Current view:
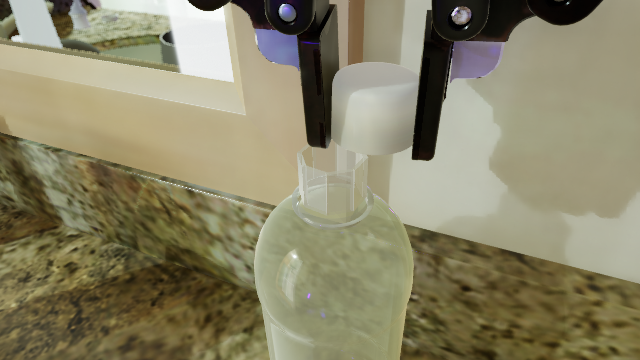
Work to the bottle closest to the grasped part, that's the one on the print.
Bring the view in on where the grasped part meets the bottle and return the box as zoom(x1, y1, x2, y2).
zoom(230, 10, 480, 260)
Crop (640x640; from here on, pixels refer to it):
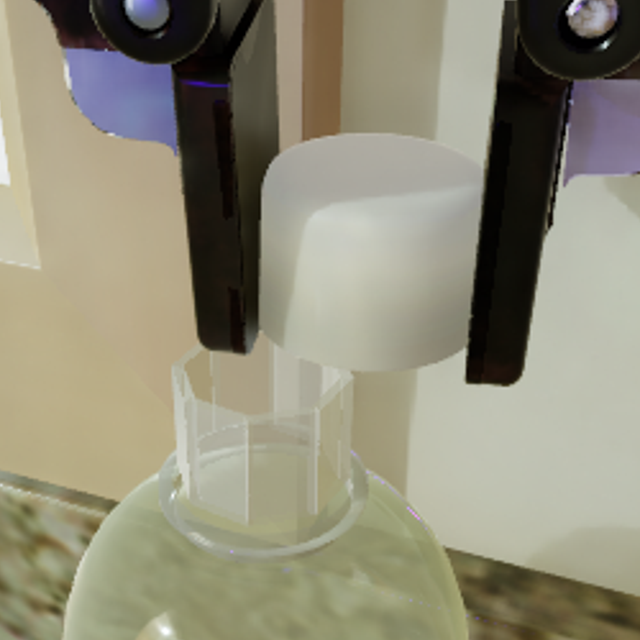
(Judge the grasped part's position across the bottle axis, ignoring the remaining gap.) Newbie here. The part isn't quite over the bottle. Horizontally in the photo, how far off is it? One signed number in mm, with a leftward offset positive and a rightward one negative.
-13 mm
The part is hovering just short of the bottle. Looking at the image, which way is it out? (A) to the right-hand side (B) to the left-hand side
A
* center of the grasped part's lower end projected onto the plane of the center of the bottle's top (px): (364, 345)
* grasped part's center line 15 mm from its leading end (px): (374, 203)
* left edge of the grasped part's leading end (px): (255, 311)
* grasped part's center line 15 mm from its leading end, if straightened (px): (371, 203)
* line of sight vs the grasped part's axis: 61°
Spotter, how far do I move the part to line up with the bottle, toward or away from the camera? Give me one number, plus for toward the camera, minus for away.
+7 mm
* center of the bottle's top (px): (261, 371)
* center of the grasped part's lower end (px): (366, 314)
